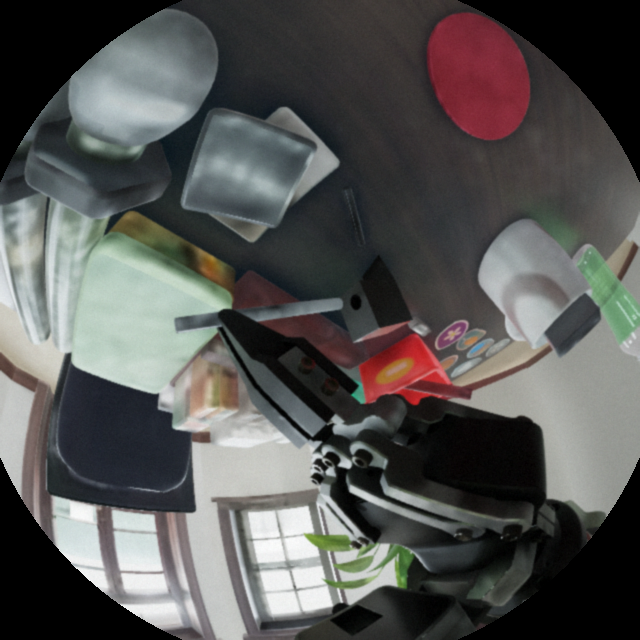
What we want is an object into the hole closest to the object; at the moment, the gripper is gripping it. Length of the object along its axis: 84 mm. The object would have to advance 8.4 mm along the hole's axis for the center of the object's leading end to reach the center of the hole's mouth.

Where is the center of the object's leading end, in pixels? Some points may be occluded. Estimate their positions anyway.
(339, 303)
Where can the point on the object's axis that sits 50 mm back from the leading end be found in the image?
(252, 314)
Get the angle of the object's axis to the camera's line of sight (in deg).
49.6°
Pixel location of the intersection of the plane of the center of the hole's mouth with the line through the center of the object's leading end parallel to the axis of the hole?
(351, 302)
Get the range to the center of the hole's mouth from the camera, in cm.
13.5 cm
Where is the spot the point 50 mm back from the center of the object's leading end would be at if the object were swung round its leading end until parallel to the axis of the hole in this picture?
(252, 314)
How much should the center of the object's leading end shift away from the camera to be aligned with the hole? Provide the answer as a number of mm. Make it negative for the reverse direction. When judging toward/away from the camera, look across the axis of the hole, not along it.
-3.9
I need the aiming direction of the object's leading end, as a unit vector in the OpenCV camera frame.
[0.81, -0.13, 0.58]
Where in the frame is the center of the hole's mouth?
(355, 302)
